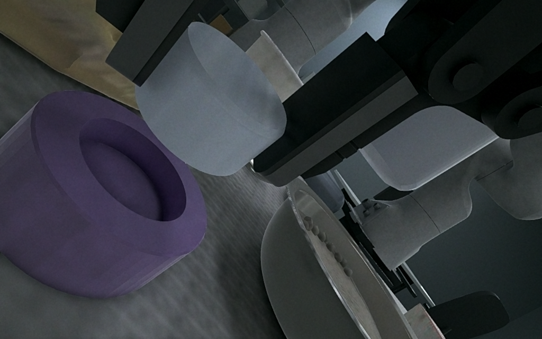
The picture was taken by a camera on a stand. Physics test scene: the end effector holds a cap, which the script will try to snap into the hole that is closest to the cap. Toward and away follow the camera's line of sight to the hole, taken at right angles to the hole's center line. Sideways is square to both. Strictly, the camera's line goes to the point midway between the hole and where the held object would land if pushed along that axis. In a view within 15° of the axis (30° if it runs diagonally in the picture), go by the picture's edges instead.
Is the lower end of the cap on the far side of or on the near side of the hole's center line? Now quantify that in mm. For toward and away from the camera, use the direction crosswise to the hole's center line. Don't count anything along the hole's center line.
near side, 6.6 mm

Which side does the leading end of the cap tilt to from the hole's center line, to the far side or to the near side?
far side

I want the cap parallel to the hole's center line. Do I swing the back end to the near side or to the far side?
far side
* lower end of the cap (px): (196, 121)
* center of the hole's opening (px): (140, 168)
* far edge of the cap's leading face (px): (217, 103)
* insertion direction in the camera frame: [-0.79, 0.58, 0.20]
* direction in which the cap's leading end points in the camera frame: [-0.73, 0.53, 0.43]

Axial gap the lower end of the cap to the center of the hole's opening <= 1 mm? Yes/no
no
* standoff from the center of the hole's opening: 23.2 mm
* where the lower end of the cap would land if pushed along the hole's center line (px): (130, 176)
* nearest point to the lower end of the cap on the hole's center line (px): (202, 117)
